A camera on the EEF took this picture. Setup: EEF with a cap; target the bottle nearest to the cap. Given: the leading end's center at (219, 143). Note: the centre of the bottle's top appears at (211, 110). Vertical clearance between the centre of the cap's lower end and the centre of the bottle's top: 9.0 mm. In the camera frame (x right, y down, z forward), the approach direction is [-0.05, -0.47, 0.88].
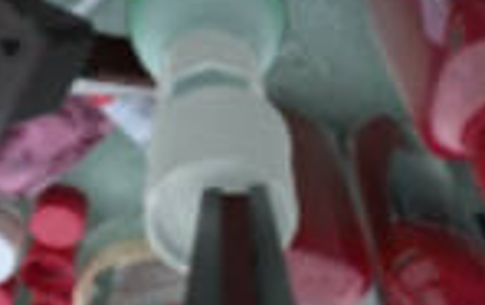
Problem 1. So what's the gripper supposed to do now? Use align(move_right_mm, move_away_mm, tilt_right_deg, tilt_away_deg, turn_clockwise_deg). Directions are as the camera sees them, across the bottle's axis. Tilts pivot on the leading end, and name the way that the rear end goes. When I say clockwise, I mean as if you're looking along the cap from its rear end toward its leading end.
align(-1.3, -2.9, 1, 3, 0)
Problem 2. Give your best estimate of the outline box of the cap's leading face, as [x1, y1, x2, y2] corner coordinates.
[148, 82, 289, 199]
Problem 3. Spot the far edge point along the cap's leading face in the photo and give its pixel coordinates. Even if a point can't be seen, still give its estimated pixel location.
(222, 199)
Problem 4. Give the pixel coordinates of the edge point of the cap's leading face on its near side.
(216, 81)
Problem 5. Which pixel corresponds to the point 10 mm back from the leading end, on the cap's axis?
(219, 170)
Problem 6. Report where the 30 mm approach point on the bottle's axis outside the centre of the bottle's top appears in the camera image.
(215, 197)
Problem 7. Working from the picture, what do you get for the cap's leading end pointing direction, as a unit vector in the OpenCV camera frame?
[-0.03, -0.43, 0.90]
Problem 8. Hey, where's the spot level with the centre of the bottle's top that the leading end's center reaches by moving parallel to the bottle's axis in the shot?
(217, 119)
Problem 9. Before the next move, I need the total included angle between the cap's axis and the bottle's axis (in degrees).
3°
